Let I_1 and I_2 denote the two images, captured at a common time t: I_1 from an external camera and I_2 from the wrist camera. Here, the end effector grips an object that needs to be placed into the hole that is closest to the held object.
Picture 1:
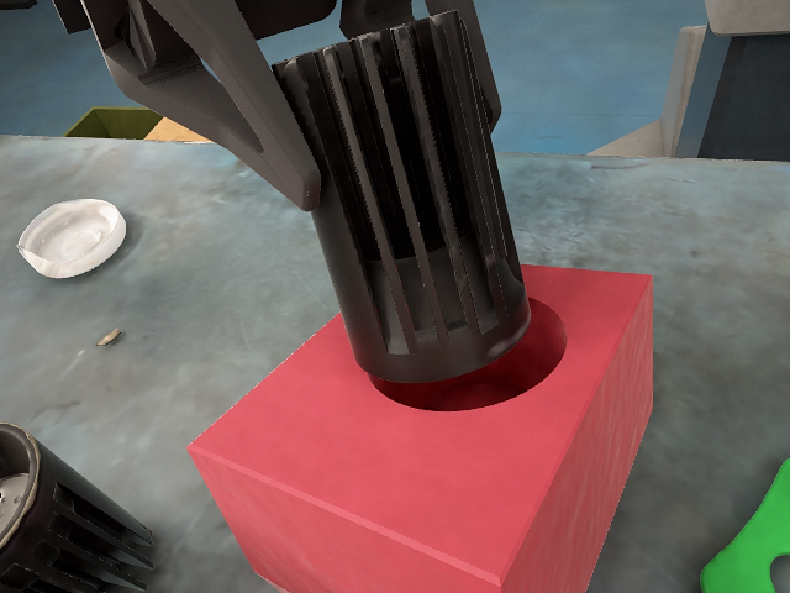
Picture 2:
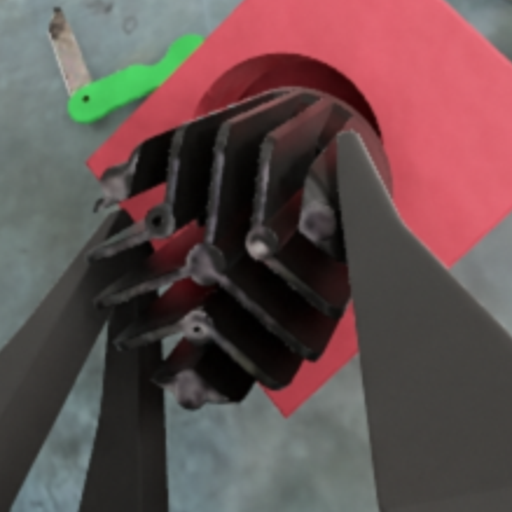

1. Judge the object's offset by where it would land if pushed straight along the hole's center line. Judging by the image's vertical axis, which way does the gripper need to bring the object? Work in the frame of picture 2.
Up
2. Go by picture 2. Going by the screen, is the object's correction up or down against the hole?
The correction is up on the screen.
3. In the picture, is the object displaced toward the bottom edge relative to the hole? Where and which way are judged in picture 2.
Yes
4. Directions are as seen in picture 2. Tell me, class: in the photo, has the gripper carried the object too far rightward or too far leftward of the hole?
It has carried it too far rightward.
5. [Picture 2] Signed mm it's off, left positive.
-4 mm
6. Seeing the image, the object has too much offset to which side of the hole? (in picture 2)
The right
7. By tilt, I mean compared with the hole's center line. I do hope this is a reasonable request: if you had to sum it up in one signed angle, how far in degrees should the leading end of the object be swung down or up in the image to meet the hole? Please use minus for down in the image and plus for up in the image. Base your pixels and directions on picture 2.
-3°
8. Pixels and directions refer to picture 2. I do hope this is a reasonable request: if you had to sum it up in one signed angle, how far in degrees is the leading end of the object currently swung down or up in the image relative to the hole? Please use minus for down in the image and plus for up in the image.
+3°
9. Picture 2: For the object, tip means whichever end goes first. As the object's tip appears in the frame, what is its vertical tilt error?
Tip tilted up
